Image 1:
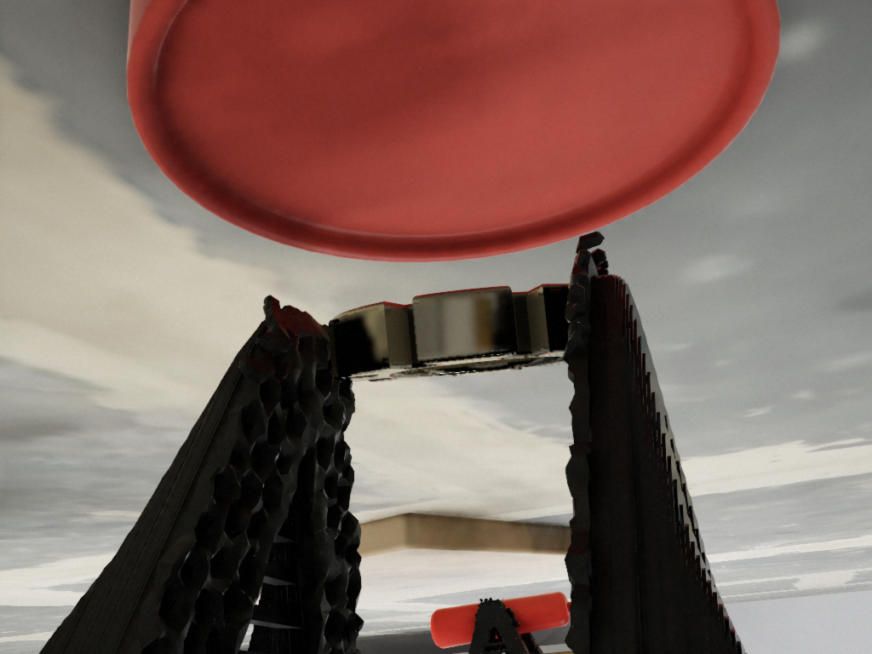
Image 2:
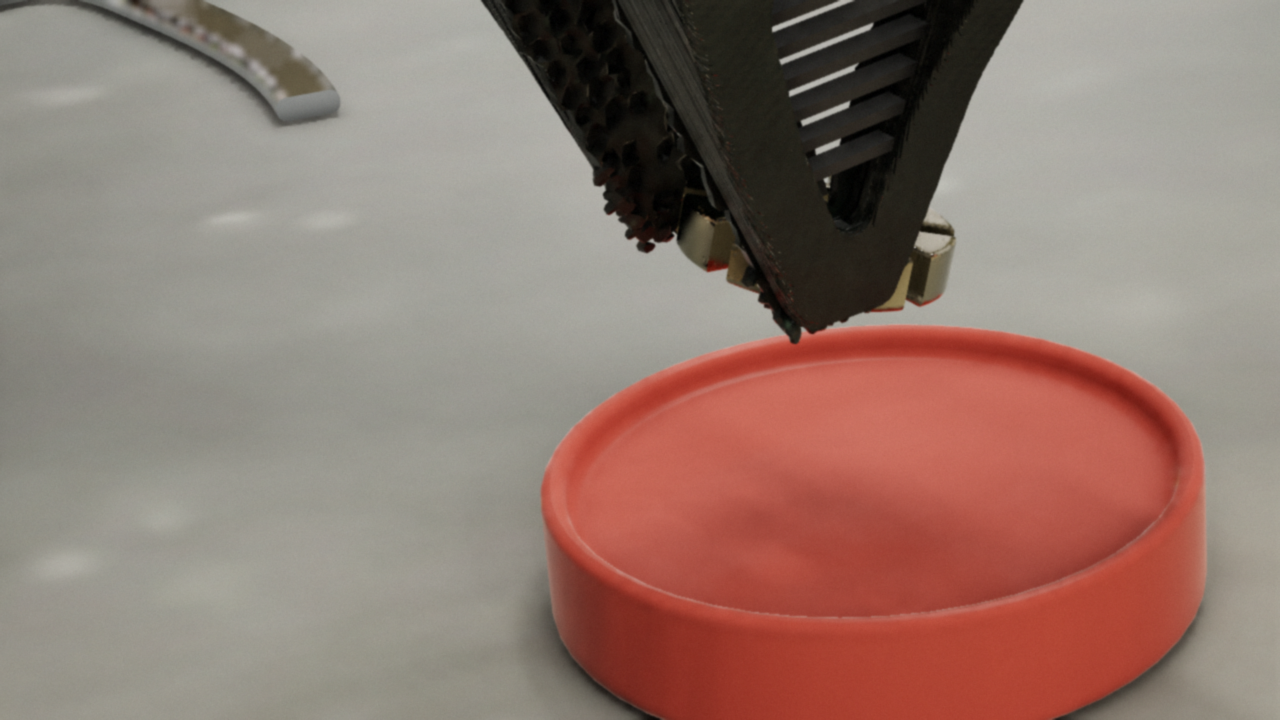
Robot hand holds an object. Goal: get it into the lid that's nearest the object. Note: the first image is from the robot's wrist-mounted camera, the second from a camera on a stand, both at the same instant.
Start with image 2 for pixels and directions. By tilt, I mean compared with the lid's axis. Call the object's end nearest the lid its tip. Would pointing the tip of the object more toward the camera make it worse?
Yes

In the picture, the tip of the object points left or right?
left

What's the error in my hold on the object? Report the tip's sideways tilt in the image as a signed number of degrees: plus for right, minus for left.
-14°

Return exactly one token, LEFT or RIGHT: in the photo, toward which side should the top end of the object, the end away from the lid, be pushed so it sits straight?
LEFT

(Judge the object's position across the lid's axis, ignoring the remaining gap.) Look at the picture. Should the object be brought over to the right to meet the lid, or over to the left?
right

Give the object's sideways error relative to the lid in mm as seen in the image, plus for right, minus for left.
-6 mm

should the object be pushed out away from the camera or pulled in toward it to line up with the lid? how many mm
pushed out away from the camera, 2 mm
